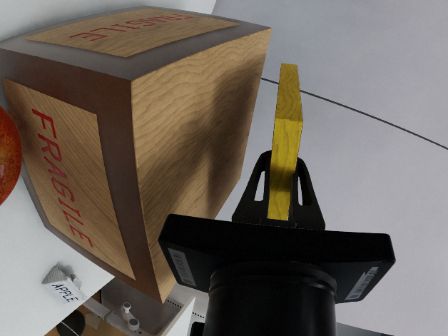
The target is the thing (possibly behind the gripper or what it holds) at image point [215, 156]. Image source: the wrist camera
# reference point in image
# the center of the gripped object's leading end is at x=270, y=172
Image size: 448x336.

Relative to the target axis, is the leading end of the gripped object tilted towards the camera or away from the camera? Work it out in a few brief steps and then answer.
If it were straight, the gripped object would be seen about 84° from end-on
It's seen about 90° from end-on
Its tail end leans 90 - 84 = 6° away from the camera, so its leading end points towards the camera
Answer: Towards
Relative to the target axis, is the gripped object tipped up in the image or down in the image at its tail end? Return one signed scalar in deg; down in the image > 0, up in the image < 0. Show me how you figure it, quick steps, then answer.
Leading end at x=270, y=172
10 mm back along its center line: x=280, y=173
If it were straight, that would be at x=280, y=175
The difference has a component of 2.6 px up in the image
At about 1.09 px/mm, that's 2.6 / 1.09 = 2.4 mm
Its tail end leans asin(2.4 / 10) = 14° that way, so its leading end points down in the image
Answer: -14
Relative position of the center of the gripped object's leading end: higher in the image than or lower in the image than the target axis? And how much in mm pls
Higher, 3.5 mm
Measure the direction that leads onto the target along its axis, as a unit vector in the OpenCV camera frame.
[-0.94, -0.33, 0.09]
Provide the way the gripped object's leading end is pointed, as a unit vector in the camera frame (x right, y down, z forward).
[-0.99, -0.10, -0.01]
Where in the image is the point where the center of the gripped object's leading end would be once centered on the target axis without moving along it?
x=266, y=174
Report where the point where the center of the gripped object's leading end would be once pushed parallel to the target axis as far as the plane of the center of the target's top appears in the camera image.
x=223, y=155
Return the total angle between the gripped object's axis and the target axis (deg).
15 degrees
